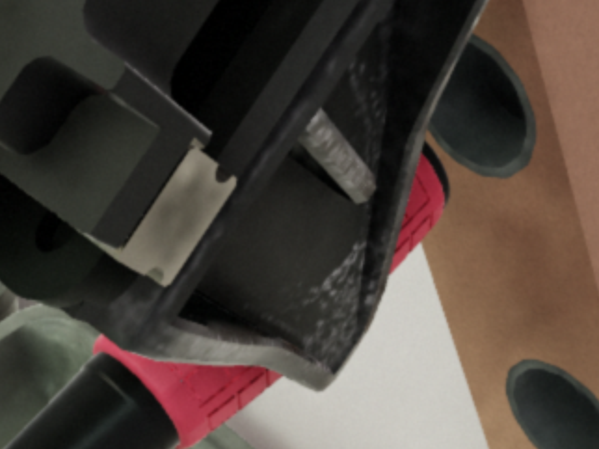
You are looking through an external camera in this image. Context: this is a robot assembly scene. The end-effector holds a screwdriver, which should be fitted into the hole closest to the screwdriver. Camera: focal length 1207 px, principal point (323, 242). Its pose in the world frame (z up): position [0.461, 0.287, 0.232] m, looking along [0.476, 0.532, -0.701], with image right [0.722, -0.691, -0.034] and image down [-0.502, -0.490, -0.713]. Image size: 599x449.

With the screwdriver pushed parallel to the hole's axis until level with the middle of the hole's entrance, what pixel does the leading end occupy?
(466, 121)
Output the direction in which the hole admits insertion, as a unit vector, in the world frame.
[1.00, 0.00, 0.00]
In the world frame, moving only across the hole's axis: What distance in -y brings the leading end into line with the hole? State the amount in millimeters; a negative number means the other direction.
0.4
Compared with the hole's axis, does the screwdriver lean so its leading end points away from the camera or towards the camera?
towards
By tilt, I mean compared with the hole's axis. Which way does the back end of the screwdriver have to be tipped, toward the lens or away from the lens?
Toward the lens
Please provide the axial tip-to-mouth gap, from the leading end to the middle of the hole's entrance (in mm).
12.3
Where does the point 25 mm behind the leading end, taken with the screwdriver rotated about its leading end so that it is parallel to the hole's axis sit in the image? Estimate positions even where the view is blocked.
(291, 241)
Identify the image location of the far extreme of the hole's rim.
(434, 128)
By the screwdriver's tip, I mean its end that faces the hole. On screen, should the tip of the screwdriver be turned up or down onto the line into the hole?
down
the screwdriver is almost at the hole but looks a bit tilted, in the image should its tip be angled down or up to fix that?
its tip should be angled down.
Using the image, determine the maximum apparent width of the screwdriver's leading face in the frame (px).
114
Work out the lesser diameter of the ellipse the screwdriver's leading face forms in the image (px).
57
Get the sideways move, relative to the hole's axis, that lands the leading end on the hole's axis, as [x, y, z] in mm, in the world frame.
[0.0, -0.4, 3.7]
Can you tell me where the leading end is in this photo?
(412, 158)
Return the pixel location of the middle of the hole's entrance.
(469, 104)
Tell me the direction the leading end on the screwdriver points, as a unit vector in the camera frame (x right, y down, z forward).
[0.69, -0.60, 0.41]
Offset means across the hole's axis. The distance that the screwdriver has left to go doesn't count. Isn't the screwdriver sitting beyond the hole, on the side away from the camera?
Yes
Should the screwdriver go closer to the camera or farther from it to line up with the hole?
Closer
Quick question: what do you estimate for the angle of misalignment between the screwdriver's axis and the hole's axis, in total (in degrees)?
7
